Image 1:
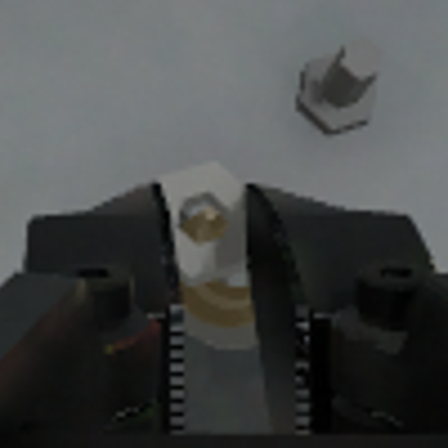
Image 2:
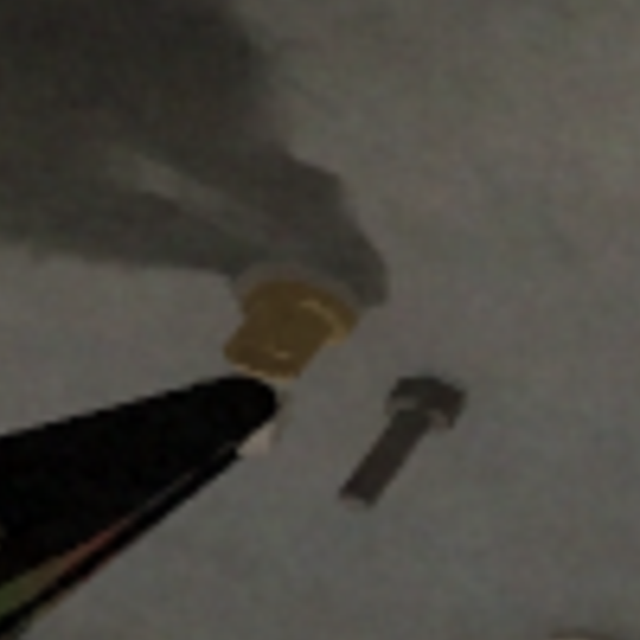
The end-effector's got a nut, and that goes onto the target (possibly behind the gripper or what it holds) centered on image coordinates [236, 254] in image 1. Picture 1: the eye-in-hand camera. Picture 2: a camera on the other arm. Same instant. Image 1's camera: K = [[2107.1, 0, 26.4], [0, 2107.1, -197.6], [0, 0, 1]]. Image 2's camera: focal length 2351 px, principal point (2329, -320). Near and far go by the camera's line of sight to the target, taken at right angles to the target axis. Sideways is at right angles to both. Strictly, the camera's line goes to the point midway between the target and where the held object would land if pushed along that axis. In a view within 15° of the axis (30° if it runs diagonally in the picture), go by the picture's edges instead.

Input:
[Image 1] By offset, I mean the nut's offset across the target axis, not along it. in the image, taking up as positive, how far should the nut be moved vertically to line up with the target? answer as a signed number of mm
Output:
-1.5 mm
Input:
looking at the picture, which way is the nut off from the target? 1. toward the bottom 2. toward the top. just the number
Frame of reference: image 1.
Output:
2
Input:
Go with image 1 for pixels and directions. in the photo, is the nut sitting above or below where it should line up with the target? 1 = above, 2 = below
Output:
1
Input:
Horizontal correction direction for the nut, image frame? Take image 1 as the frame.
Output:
right
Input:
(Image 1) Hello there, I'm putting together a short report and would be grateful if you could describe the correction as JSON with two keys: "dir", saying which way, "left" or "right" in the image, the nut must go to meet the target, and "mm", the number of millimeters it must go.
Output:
{"dir": "right", "mm": 4.7}
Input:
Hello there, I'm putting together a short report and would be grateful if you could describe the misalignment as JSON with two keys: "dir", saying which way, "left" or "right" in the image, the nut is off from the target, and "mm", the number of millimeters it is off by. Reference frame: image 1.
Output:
{"dir": "left", "mm": 4.7}
